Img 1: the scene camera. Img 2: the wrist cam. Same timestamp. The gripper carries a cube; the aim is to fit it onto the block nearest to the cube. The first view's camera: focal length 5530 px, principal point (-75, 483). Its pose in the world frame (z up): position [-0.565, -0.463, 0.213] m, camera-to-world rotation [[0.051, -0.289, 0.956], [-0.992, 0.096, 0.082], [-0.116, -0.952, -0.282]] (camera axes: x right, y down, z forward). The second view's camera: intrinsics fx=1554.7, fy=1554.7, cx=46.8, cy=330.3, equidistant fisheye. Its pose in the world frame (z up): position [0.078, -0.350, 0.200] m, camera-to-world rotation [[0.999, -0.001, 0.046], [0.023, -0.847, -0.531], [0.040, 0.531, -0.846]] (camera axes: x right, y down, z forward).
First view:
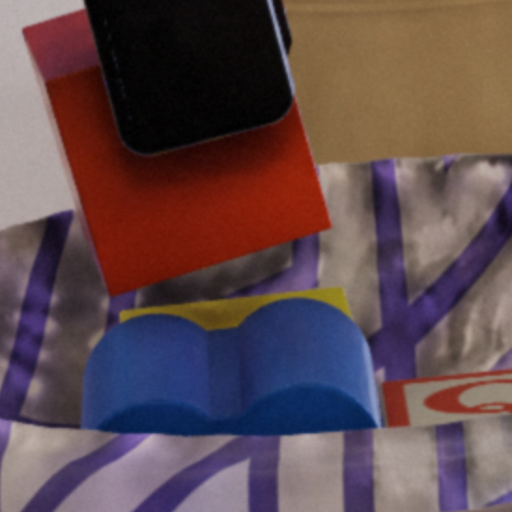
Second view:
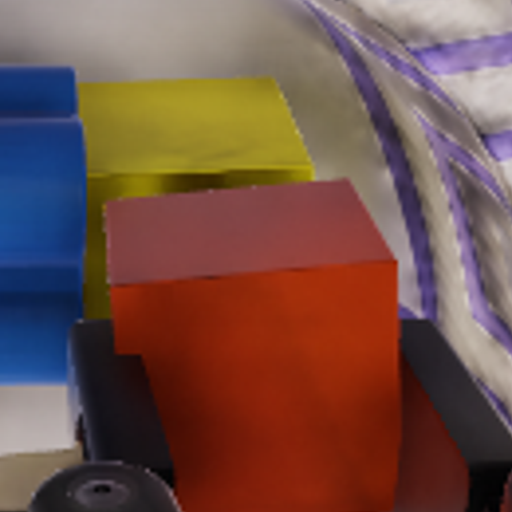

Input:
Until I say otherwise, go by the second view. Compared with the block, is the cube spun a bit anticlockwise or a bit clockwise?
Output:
anticlockwise
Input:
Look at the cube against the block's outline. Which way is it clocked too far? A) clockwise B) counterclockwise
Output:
B
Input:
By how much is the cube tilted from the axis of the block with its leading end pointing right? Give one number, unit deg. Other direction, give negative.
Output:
+0.3
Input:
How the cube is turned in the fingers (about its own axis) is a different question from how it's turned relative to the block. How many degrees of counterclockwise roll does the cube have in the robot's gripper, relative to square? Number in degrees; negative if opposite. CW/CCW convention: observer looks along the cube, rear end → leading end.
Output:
+6.9
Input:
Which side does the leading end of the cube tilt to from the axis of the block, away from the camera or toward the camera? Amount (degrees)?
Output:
away, 10.5 degrees
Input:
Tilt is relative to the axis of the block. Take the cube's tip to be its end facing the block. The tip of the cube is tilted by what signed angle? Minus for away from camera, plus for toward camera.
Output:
-10.5°
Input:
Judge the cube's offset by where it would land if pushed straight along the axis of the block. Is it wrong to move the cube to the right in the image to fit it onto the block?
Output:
Yes
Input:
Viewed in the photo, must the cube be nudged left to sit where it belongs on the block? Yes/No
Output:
Yes
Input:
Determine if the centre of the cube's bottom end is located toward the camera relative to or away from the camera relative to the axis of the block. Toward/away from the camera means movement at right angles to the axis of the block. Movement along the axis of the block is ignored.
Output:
toward
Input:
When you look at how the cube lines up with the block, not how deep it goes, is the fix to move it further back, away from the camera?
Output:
Yes
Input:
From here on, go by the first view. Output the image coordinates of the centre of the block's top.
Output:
(237, 325)
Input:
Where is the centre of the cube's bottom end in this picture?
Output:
(206, 232)
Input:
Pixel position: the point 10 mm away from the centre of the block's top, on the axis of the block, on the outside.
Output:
(229, 248)
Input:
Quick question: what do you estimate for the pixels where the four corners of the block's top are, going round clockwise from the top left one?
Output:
(117, 309), (344, 283), (361, 342), (125, 369)
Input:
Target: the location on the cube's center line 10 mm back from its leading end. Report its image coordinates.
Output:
(184, 158)
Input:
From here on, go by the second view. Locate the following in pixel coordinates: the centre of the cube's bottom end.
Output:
(235, 303)
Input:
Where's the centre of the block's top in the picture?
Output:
(196, 274)
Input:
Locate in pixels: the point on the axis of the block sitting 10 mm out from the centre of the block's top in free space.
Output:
(206, 315)
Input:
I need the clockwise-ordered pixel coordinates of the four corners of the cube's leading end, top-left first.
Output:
(103, 199), (350, 176), (358, 401), (125, 423)
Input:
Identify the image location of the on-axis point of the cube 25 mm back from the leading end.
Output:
(258, 390)
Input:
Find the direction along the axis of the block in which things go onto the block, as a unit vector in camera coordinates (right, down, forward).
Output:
[-0.04, -0.53, 0.85]
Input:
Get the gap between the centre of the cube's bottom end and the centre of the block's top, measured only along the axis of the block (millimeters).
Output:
11.6 mm
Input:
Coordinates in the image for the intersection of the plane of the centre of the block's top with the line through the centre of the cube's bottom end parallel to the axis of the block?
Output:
(222, 255)
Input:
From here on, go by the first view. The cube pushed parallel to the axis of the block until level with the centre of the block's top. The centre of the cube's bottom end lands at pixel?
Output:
(215, 321)
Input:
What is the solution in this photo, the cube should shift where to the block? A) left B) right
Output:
B
